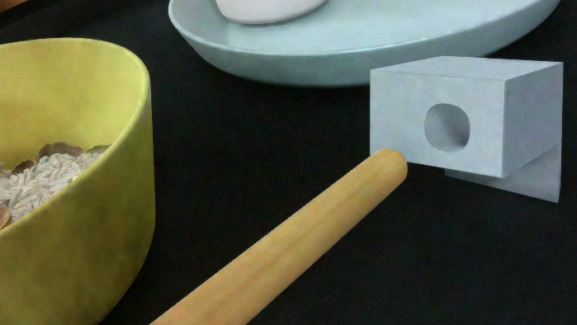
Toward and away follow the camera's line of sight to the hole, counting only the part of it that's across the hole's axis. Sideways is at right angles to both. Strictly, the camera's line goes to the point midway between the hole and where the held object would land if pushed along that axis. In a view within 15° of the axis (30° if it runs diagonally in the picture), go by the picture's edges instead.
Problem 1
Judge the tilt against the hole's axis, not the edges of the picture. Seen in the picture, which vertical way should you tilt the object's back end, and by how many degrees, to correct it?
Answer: Up, 10.4°
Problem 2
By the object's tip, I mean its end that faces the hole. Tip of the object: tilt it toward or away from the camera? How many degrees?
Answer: Away, 4.9°
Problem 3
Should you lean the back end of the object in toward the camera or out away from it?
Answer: toward
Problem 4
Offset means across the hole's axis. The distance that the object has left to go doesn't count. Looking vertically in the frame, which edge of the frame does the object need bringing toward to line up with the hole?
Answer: The top edge
